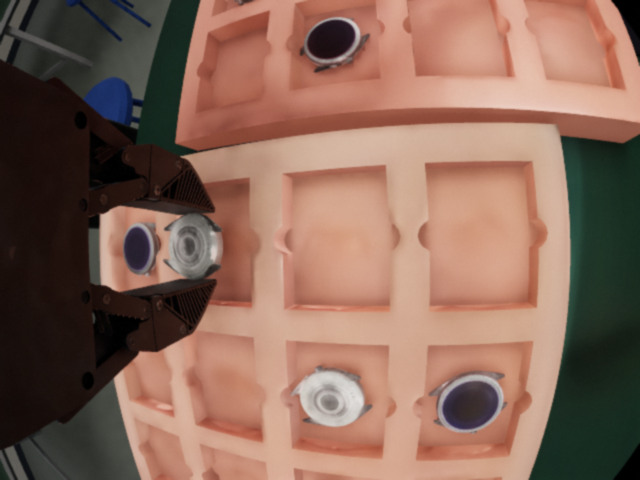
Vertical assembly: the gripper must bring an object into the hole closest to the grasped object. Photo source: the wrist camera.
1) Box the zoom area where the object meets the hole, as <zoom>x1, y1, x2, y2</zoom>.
<zoom>30, 100, 280, 350</zoom>
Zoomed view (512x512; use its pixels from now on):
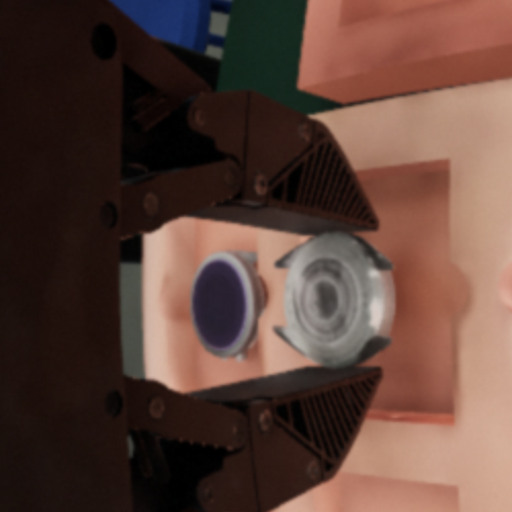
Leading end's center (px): (345, 299)
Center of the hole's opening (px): (370, 294)
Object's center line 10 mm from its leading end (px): (324, 300)
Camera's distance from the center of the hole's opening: 20.7 cm
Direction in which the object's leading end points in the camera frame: [0.30, 0.00, 0.95]
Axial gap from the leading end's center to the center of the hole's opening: 3.0 mm

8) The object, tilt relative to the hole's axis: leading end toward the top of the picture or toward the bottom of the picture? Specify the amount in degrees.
0 degrees

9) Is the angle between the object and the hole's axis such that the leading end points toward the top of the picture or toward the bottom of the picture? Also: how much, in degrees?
0 degrees

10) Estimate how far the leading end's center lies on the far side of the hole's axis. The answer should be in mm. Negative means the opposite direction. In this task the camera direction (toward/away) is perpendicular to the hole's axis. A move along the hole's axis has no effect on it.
8.0

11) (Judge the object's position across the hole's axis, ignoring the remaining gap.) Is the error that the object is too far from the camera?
Yes
